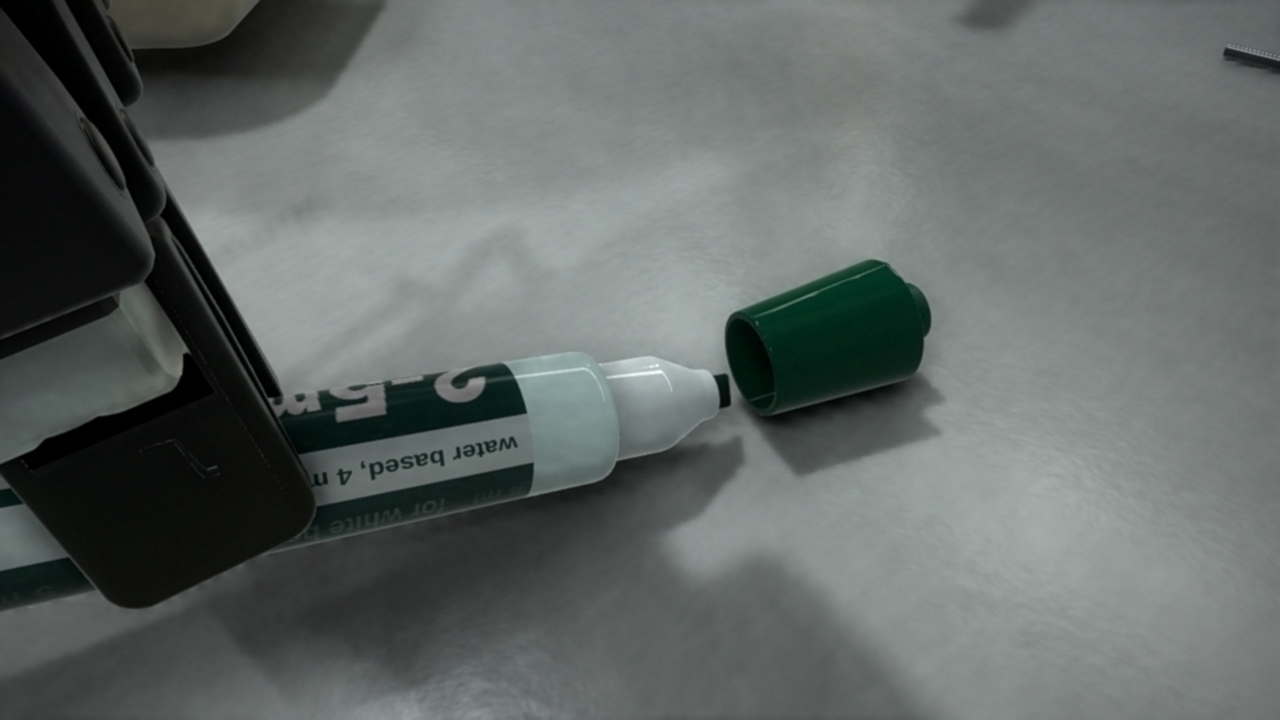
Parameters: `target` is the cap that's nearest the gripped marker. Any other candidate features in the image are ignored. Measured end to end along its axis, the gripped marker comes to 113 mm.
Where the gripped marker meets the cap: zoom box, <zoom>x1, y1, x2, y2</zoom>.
<zoom>560, 230, 850, 520</zoom>
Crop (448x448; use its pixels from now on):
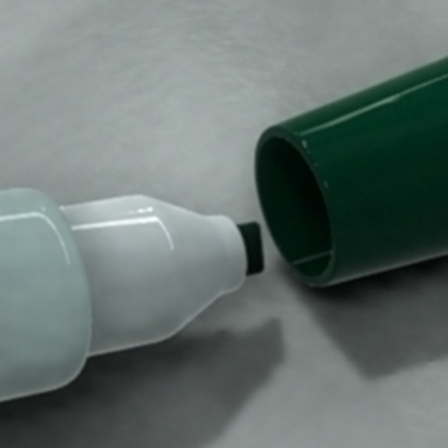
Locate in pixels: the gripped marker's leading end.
(268, 243)
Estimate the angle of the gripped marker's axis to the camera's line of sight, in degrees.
61
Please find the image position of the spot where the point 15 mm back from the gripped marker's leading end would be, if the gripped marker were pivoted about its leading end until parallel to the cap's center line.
(119, 293)
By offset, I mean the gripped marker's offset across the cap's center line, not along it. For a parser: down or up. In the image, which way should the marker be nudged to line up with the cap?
up
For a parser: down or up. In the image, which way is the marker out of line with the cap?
down
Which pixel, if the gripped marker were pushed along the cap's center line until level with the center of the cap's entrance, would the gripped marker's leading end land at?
(297, 233)
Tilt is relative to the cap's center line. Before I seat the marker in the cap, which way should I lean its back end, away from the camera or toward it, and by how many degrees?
Away from the camera, by 6 degrees.
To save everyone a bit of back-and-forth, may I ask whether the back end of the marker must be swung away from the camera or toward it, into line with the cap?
Away
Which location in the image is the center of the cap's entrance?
(293, 207)
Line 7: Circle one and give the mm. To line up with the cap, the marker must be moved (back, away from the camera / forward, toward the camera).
Forward, toward the camera, 1.0 mm
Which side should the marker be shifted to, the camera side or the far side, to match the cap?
The camera side, 1.0 mm.
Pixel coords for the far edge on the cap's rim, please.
(266, 216)
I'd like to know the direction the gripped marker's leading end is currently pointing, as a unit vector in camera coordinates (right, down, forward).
[0.90, -0.15, 0.40]
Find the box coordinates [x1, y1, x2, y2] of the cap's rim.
[258, 136, 331, 277]
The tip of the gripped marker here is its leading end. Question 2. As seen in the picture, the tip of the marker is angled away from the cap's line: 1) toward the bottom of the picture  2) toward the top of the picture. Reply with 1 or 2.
1
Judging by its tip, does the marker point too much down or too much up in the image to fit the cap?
down
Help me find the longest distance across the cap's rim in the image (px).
146
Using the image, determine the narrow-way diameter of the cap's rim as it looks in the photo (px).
60
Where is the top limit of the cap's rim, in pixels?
(270, 137)
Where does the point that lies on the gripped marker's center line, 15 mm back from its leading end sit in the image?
(120, 270)
